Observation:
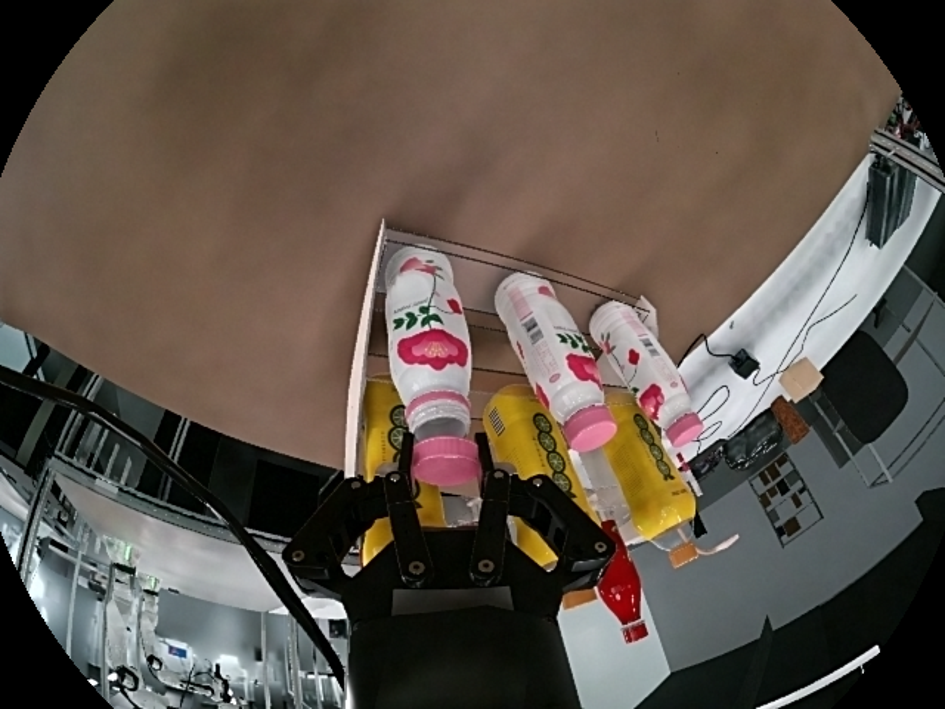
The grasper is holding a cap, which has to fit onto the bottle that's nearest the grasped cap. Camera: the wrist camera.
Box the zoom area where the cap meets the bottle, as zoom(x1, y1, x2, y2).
zoom(380, 380, 530, 530)
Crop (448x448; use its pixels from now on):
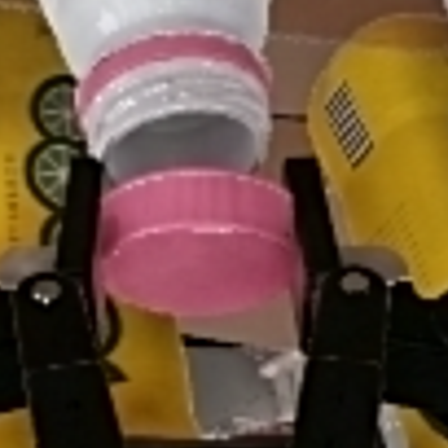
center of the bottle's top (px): x=184, y=158
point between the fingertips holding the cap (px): x=196, y=189
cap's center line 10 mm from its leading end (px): x=198, y=267
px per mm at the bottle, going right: 5.0
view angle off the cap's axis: 61°
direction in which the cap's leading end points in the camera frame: [-0.07, -0.70, 0.71]
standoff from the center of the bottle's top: 0.013 m
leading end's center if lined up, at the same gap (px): x=193, y=212
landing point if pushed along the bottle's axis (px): x=188, y=169
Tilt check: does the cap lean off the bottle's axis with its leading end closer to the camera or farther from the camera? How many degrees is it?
closer, 1°
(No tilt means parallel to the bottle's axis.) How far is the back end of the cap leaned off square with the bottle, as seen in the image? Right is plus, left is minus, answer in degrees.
-7°
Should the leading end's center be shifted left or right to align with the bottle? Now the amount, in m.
0.000 m
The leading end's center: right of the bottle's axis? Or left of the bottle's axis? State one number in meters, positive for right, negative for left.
0.000
